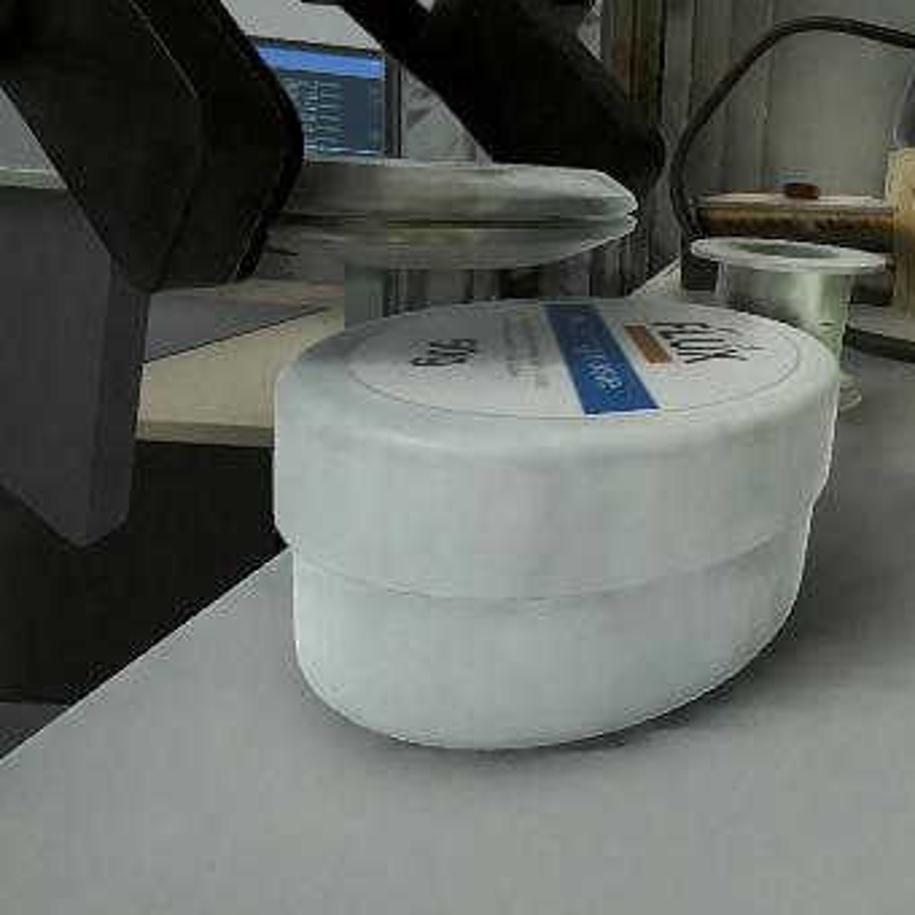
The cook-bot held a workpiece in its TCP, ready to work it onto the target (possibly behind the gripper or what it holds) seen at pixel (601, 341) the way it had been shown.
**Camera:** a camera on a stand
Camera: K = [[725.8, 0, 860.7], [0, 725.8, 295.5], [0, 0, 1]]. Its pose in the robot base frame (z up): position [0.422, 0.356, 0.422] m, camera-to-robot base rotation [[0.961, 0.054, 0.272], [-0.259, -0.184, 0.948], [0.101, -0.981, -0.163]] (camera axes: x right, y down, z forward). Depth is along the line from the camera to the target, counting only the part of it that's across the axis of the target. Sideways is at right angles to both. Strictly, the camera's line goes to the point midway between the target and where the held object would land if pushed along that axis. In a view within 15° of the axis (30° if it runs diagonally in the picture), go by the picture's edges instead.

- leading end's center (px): (448, 254)
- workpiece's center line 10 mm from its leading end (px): (445, 169)
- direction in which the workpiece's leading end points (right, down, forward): [-0.06, 0.98, 0.17]
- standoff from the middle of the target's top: 7.6 mm
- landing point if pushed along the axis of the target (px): (447, 316)
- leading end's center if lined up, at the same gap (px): (604, 276)

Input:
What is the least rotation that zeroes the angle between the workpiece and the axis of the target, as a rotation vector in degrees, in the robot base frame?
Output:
[0, 2, 0]

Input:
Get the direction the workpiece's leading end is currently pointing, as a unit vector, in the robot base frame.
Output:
[0.04, -0.01, -1.00]

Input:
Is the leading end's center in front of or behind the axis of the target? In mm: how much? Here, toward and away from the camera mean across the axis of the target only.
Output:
12.4 mm behind

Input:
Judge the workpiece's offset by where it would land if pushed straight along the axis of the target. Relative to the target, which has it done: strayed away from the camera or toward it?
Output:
away

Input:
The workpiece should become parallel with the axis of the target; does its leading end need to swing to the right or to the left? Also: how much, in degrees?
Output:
2 deg left

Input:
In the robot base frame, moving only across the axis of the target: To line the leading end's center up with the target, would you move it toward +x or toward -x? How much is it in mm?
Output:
18.3 mm +x

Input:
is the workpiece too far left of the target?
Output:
yes

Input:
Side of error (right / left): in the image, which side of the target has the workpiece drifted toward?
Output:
Left
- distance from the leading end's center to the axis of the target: 20.7 mm
